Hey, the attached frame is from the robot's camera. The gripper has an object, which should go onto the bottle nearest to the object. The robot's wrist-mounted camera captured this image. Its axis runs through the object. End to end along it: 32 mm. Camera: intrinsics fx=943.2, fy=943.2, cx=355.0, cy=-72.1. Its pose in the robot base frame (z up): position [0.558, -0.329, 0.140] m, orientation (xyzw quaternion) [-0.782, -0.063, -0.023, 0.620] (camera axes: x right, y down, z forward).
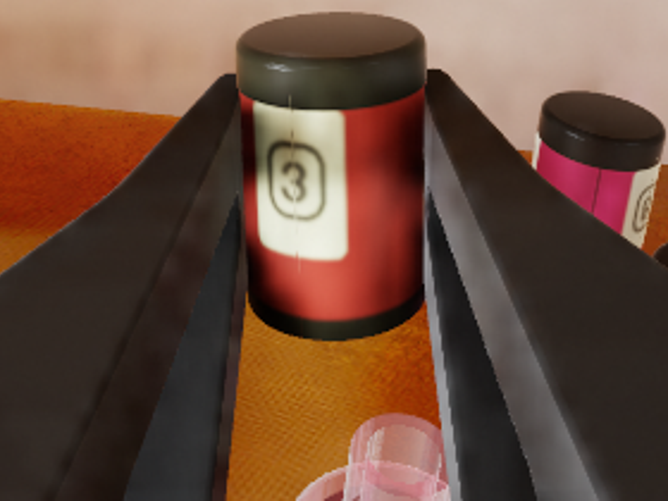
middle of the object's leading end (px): (337, 288)
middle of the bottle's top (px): (404, 453)
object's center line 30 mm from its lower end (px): (331, 48)
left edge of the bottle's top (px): (350, 443)
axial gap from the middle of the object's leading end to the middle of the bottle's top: 18 mm
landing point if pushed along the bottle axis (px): (321, 416)
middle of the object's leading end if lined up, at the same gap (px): (423, 322)
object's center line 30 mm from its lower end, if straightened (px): (366, 56)
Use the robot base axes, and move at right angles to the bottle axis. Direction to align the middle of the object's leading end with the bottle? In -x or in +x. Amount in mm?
+x, 10 mm
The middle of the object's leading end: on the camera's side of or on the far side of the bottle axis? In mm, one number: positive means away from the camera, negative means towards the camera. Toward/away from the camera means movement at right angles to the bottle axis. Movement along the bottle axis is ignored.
4
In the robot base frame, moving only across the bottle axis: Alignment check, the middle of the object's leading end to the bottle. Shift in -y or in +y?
-y
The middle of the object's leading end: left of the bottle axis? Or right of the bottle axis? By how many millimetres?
left, 11 mm
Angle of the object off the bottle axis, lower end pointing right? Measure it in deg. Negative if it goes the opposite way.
8.2
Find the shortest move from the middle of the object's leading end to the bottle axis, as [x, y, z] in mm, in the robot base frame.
[10.5, -4.0, 0.0]
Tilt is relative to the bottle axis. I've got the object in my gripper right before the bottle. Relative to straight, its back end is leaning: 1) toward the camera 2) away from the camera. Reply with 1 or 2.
2
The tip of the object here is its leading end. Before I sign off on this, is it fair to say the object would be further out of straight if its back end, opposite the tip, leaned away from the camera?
Yes
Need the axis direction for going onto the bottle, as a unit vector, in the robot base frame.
[0.00, 0.00, -1.00]
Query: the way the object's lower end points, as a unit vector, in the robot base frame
[0.14, -0.07, -0.99]
